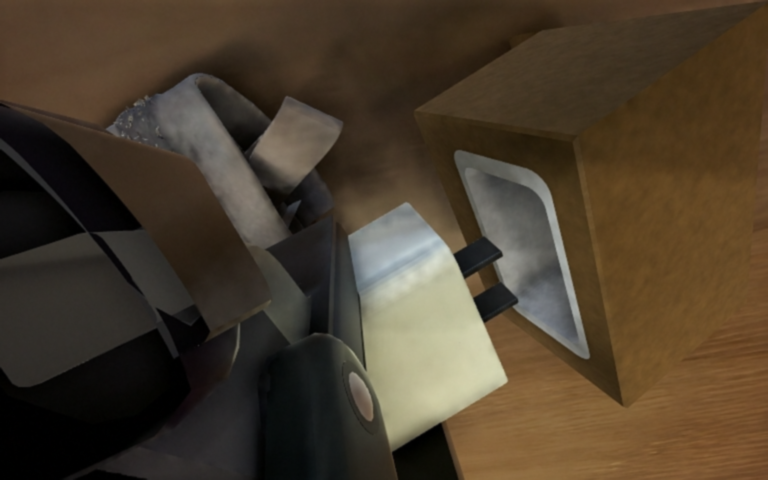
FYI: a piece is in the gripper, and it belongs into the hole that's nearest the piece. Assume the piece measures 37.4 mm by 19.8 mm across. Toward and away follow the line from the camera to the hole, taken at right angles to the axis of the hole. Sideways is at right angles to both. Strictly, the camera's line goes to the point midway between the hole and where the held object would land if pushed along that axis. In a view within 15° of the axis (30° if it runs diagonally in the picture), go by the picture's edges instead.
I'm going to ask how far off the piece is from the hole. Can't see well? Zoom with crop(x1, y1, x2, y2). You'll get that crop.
crop(260, 0, 670, 410)
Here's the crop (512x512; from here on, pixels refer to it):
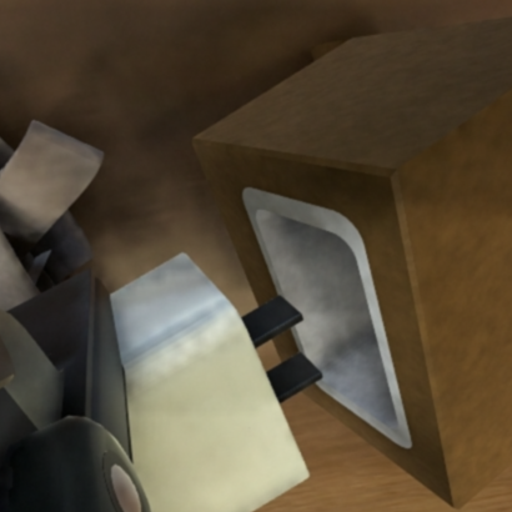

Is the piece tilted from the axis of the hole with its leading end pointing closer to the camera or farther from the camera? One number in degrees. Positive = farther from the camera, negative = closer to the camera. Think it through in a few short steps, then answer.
If it were straight, the piece would be seen about 69° from end-on
It's seen about 76° from end-on
Its tail end leans 76 - 69 = 7° farther from the camera, so its leading end points closer to the camera
=> -7

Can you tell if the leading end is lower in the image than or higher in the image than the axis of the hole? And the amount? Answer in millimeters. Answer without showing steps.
0.5 mm higher

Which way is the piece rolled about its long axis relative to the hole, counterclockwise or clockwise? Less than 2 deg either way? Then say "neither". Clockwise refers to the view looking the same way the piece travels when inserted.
Clockwise

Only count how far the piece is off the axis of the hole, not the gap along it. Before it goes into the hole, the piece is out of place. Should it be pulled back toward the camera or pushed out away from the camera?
Pushed out

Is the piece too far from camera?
No

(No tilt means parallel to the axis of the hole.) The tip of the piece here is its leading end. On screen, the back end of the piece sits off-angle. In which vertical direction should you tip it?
Down

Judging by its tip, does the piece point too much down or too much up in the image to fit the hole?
down

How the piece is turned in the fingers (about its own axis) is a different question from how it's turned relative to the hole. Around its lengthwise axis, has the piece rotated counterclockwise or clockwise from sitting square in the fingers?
Clockwise
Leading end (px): (302, 336)
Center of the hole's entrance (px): (327, 322)
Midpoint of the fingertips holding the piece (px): (104, 411)
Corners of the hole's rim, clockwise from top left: (250, 205), (351, 238), (401, 436), (312, 374)
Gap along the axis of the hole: 5.5 mm
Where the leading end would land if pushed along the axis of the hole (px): (330, 316)
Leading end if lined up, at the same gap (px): (300, 342)
